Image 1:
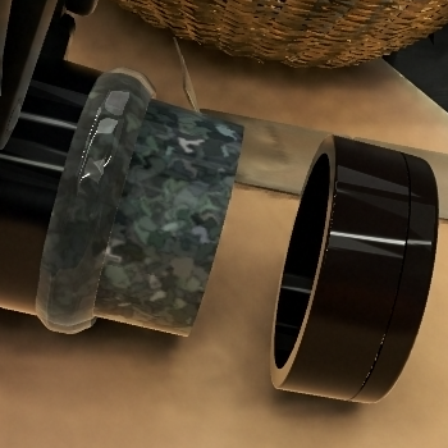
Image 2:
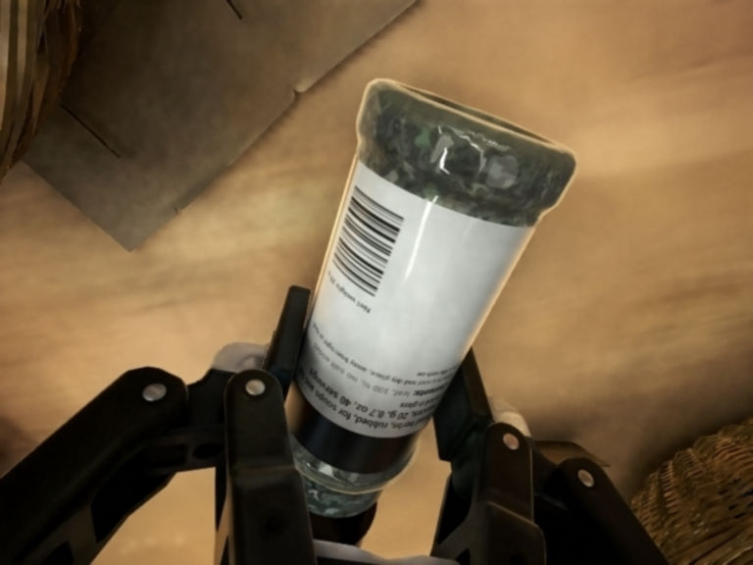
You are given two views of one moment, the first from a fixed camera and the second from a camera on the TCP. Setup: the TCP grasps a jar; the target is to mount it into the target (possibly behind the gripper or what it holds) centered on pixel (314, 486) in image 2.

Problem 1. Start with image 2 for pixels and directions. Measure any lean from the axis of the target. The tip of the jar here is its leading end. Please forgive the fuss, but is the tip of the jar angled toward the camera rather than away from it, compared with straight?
No
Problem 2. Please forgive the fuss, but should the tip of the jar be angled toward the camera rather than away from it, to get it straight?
Yes
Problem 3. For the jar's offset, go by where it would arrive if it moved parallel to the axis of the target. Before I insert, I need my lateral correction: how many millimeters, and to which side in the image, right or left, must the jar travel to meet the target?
3 mm, left
